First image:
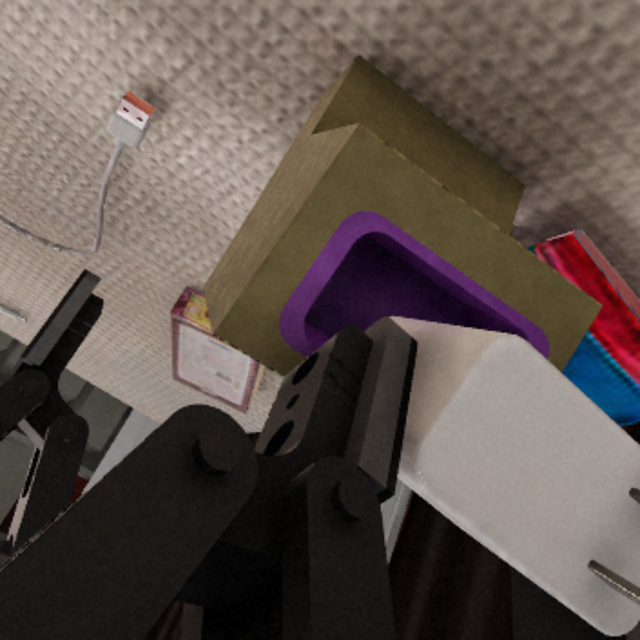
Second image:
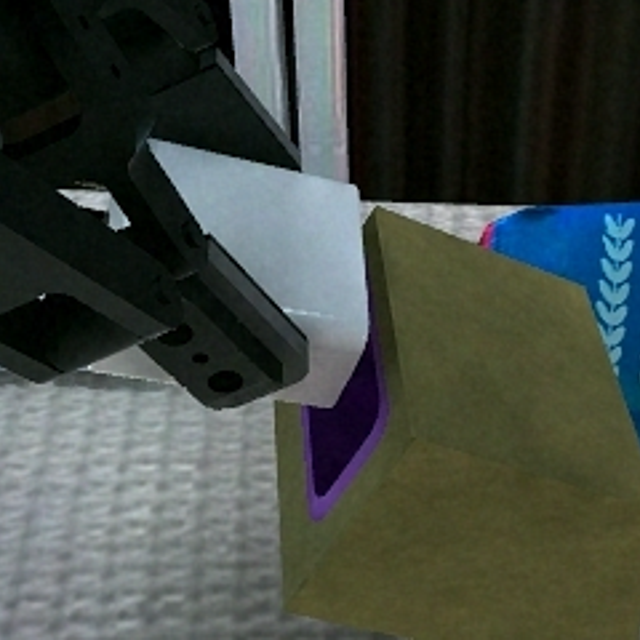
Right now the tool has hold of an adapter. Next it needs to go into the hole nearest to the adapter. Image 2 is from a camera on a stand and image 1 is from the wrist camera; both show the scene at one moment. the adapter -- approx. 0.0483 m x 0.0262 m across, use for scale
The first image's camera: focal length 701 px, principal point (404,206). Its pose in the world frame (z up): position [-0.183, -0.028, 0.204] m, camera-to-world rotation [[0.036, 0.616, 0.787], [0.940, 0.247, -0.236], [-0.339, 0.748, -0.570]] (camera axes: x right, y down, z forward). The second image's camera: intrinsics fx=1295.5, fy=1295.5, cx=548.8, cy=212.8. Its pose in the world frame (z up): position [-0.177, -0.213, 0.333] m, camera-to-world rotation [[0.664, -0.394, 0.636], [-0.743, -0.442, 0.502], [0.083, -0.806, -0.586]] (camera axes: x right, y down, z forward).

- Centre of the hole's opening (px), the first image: (422,337)
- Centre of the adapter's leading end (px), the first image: (431,423)
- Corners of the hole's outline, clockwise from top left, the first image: (368,221), (538,341), (473,446), (292,333)
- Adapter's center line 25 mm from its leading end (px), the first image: (487,450)
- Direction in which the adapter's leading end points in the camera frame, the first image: [-0.38, 0.09, 0.92]
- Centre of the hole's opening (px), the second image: (339,377)
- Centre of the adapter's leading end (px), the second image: (344,293)
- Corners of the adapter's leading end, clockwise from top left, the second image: (358,175), (371,338), (328,419), (320,255)
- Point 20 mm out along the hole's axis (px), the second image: (253,350)
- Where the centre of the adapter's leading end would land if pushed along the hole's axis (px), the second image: (366,301)
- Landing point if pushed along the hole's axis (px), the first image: (422,414)
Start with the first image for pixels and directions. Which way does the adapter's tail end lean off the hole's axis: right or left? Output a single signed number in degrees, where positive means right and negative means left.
5
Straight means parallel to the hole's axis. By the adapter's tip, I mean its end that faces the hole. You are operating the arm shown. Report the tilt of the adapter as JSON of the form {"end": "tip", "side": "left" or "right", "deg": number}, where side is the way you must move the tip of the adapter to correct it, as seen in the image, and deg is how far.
{"end": "tip", "side": "right", "deg": 5}
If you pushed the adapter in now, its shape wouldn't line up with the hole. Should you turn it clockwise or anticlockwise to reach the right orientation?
Turn it anticlockwise.
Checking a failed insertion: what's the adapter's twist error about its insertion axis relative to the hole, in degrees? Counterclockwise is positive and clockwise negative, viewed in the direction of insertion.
-7°
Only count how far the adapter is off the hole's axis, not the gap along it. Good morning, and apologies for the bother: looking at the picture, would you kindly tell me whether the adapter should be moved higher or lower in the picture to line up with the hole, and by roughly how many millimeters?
Higher, by 18 mm
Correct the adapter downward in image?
No
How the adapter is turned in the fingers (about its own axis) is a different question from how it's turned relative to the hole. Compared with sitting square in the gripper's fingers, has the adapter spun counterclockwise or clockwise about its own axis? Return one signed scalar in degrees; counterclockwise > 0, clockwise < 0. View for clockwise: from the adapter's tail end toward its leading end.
0
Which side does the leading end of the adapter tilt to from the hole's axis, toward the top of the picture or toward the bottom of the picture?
Down
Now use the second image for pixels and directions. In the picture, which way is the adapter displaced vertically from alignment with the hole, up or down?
Up
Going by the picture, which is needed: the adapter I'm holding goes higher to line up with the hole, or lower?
lower
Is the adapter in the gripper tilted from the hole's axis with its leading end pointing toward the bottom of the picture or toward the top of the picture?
Up
